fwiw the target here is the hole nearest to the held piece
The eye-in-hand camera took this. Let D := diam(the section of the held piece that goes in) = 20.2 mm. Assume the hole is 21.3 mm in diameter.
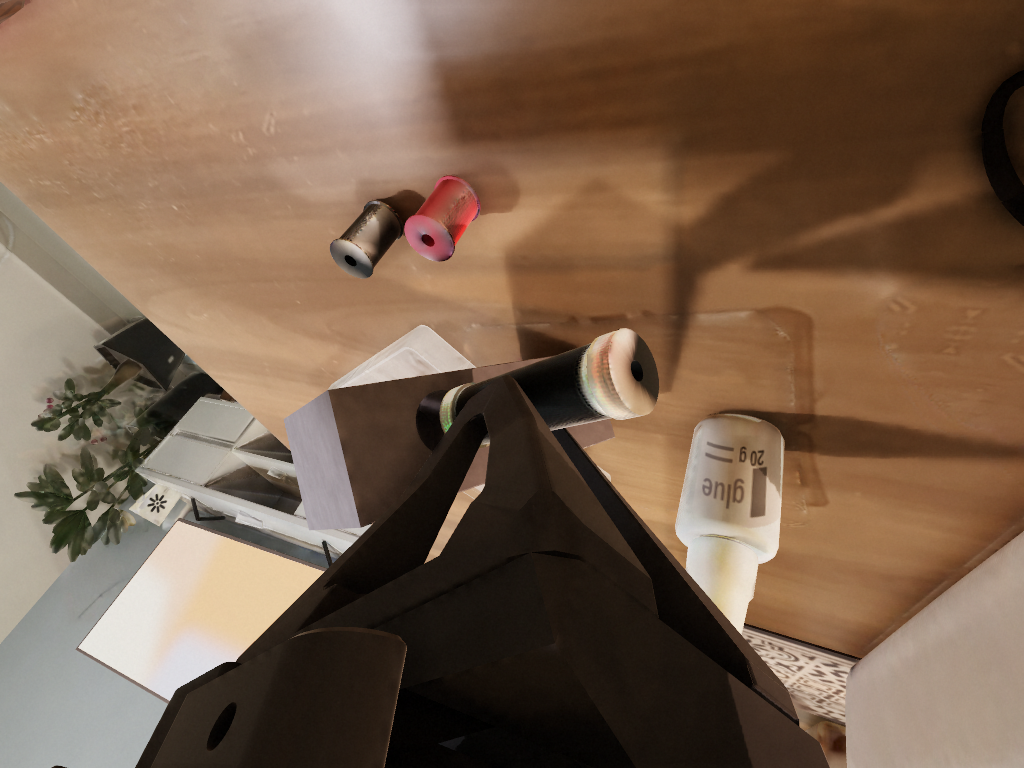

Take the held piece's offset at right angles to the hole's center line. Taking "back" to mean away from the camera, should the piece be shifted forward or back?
forward
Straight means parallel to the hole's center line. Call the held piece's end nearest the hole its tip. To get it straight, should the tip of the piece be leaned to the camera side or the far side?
Lean it 5° to the far side.
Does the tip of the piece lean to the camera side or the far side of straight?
It leans to the camera side, by 5°.
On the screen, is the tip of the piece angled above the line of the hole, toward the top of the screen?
Yes
